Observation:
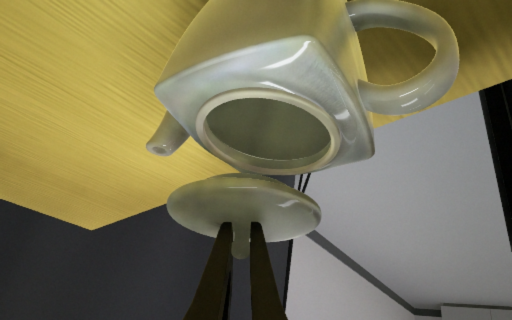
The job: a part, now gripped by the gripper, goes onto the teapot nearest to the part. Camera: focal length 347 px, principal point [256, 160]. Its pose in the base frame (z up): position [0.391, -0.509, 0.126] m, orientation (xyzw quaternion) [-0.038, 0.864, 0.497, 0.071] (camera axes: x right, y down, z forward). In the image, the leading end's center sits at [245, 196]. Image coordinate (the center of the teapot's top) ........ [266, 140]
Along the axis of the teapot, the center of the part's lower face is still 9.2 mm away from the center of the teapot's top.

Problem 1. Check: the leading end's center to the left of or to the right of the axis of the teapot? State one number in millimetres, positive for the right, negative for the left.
-3.6
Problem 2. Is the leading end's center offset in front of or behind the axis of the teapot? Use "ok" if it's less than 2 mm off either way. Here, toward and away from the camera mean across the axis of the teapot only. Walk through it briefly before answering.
Leading end at [245, 196], teapot at [266, 140]
Gap along the axis ≈ 9.2 mm
Pushed straight on, it lands at [249, 175]
Its miss has a component of 36.3 px away from the viewer
Scale that way ≈ 1.36 px/mm
Offset = 36.3 / 1.36 = 26.7 mm
Final answer: Behind
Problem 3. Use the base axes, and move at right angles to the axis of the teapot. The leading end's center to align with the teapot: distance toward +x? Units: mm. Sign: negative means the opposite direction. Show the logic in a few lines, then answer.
Move to the right ≈ 3.6 mm, along [-1.00, 0.09, 0.00]
Move away from the viewer ≈ -26.7 mm, along [0.09, 1.00, 0.00]
x: 3.6 × -1.0 + -26.7 × 0.09 = -6.0 mm
Final answer: -6.0
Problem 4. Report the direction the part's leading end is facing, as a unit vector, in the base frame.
[0.09, 0.00, -1.00]
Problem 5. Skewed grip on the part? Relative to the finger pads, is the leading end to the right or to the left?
Right
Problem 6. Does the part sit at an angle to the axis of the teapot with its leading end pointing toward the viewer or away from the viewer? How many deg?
Away, 1°
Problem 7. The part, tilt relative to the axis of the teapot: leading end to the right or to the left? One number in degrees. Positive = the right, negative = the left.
-5
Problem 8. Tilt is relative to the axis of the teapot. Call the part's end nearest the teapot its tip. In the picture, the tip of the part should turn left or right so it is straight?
right
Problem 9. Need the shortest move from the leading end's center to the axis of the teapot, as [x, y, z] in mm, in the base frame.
[-6.1, -26.2, 0.0]
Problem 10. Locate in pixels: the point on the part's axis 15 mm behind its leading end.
[242, 233]
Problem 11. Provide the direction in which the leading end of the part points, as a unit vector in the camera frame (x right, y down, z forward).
[0.07, -0.86, 0.50]
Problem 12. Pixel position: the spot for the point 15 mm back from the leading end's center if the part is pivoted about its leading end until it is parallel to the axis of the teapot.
[238, 233]
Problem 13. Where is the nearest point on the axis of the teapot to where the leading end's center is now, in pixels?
[261, 164]
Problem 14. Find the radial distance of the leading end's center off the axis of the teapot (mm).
26.9 mm
